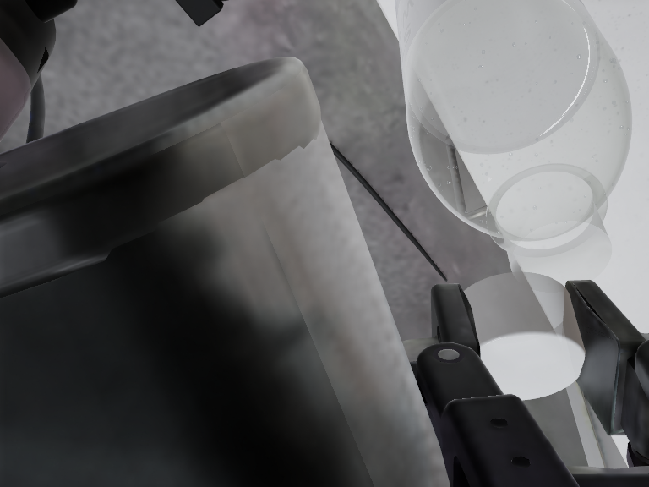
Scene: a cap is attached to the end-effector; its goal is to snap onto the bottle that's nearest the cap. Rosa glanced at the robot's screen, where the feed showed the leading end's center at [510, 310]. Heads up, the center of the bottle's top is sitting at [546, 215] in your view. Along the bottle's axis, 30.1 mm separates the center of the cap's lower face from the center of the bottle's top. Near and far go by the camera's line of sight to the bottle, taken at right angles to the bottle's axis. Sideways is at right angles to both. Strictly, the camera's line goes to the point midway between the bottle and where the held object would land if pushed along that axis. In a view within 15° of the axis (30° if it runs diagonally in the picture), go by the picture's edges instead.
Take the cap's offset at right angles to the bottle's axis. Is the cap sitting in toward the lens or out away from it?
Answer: out

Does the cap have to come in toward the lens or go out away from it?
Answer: in
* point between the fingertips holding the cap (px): [509, 315]
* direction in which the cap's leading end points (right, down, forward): [0.03, -0.72, 0.69]

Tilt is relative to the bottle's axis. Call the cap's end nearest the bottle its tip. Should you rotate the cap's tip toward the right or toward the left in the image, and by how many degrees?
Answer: Toward the left, 2°

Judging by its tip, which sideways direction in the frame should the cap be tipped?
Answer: Left
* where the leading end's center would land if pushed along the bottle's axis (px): [492, 232]

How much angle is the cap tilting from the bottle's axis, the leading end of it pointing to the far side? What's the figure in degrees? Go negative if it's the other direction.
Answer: -4

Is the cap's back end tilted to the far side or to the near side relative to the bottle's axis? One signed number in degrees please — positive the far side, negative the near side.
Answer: 4
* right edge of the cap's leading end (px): [570, 297]
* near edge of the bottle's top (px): [535, 170]
